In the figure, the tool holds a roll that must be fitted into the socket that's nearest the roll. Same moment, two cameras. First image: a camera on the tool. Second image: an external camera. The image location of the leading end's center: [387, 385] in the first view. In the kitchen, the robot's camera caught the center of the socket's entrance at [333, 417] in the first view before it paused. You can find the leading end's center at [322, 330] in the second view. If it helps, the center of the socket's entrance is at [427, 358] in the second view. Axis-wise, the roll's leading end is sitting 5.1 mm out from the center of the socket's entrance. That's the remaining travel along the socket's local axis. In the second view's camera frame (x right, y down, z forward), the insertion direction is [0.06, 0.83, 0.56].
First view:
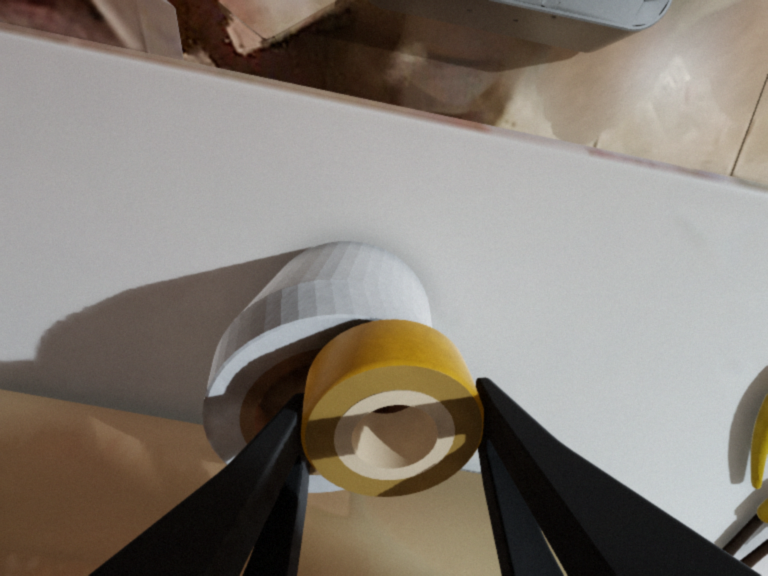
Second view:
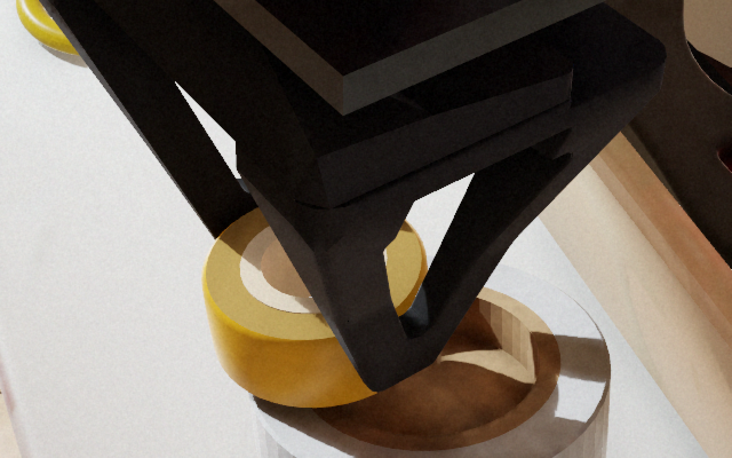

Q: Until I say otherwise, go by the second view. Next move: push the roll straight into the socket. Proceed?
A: No. Swing the roll's tail end 7° to the far side, pivoting on its leading end. Shift the roll 20.3 mm right and 5.1 mm to the near side. Then guide it straight in.
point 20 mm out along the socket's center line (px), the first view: [340, 477]
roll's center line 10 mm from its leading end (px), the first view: [391, 411]
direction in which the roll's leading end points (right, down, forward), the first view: [-0.09, -0.45, 0.89]
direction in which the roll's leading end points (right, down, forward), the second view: [0.07, 0.75, 0.66]
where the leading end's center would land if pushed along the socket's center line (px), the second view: [324, 349]
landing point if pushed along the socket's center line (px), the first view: [384, 372]
